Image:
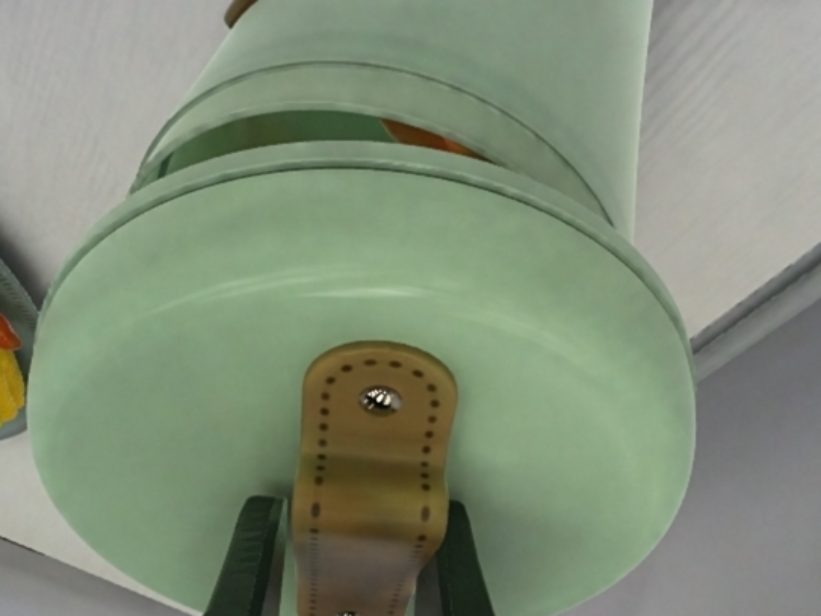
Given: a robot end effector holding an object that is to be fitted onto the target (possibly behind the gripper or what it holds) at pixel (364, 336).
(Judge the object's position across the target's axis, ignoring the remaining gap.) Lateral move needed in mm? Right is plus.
-5.7 mm
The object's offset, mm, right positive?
5.7 mm
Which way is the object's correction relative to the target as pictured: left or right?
Left
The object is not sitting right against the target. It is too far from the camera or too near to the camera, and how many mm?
Too near to the camera, by 9.0 mm.
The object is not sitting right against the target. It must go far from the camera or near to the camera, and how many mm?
Far from the camera, by 9.0 mm.
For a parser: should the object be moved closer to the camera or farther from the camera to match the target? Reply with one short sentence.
It should be moved farther from the camera.
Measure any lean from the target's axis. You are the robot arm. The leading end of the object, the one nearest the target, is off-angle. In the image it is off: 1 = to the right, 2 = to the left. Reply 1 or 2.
2
